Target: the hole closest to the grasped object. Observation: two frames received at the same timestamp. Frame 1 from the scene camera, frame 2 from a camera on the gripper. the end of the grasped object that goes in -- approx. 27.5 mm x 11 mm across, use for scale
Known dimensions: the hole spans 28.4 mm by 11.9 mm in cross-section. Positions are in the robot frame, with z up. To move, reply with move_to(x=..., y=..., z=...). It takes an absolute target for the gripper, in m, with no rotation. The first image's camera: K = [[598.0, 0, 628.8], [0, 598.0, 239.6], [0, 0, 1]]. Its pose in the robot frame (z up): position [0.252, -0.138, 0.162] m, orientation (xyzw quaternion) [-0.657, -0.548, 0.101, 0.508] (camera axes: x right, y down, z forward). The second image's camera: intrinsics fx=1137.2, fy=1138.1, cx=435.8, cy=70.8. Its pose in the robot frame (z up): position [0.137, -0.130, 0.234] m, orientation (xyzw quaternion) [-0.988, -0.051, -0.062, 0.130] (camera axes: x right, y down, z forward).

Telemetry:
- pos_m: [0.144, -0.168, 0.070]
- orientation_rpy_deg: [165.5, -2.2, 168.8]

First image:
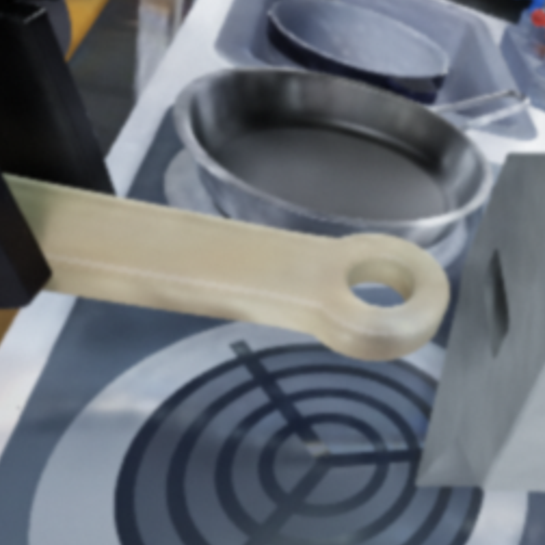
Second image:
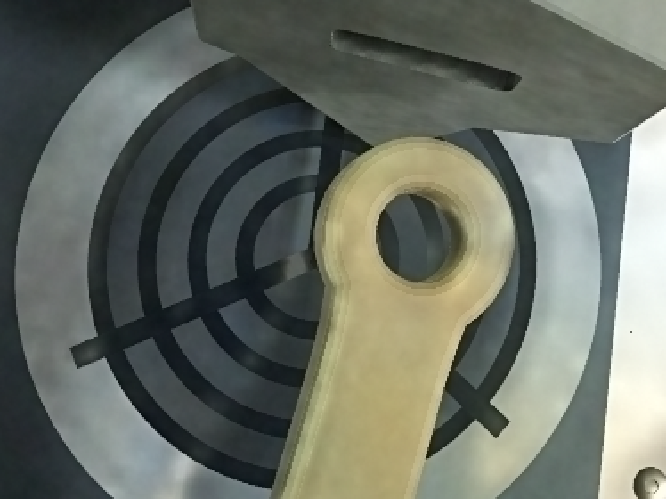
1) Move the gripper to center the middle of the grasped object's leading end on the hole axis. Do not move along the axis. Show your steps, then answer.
Now at [0.144, -0.168, 0.070]
Move by [-0.005, 0.001, 0.000]
x: 0.144 - 0.005 = 0.139
y: -0.168 + 0.001 = -0.167
z: 0.070 + 0.000 = 0.070
So: move_to(x=0.139, y=-0.167, z=0.070)
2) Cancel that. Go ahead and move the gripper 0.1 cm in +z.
move_to(x=0.144, y=-0.168, z=0.071)
